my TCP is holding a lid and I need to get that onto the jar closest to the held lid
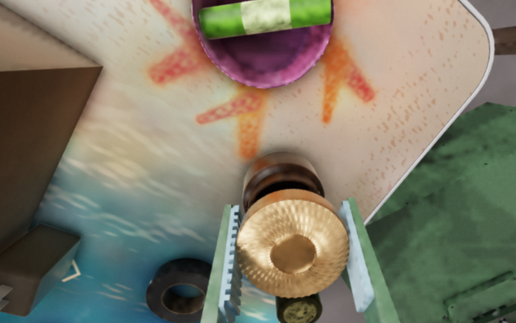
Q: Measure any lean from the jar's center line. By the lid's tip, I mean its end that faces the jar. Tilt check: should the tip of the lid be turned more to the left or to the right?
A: left
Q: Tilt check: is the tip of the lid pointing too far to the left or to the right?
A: right
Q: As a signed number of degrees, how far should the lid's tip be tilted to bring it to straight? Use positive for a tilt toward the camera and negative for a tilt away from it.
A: +7°
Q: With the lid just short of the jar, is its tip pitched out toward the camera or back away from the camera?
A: Back away from the camera
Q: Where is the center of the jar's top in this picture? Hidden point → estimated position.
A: (286, 213)
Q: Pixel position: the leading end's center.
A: (291, 237)
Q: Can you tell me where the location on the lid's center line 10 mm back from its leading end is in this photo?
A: (293, 249)
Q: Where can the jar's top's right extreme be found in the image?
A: (324, 205)
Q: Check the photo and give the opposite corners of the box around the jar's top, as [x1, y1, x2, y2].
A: [247, 178, 323, 244]
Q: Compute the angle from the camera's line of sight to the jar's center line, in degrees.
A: 35°
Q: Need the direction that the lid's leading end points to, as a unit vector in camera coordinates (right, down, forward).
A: [-0.02, -0.27, 0.96]
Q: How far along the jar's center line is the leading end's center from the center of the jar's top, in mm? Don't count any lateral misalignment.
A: 22.2 mm
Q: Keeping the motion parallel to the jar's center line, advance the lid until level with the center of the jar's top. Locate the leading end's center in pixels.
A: (287, 213)
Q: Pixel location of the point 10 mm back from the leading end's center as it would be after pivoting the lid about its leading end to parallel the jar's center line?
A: (294, 251)
